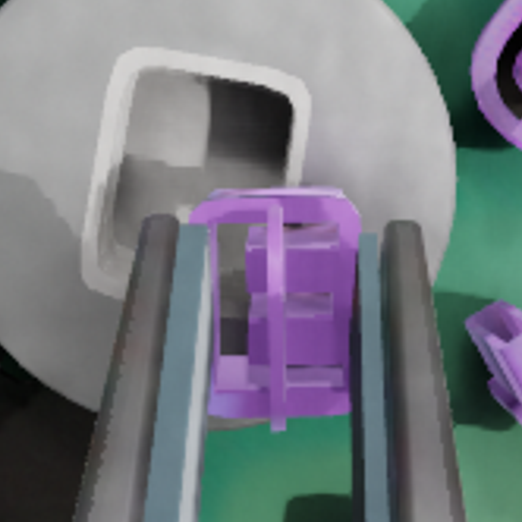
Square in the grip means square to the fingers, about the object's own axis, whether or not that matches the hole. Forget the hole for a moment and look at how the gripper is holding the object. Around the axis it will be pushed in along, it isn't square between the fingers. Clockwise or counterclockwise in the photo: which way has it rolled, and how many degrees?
counterclockwise, 3 degrees
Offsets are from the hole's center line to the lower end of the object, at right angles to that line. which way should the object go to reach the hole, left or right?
left
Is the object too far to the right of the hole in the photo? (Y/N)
Y
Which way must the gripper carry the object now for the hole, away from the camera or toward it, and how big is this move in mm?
Toward the camera, 9.7 mm.
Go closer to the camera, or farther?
Closer.
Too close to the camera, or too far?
Too far.
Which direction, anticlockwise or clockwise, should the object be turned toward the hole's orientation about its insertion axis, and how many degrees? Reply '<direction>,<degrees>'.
clockwise,11
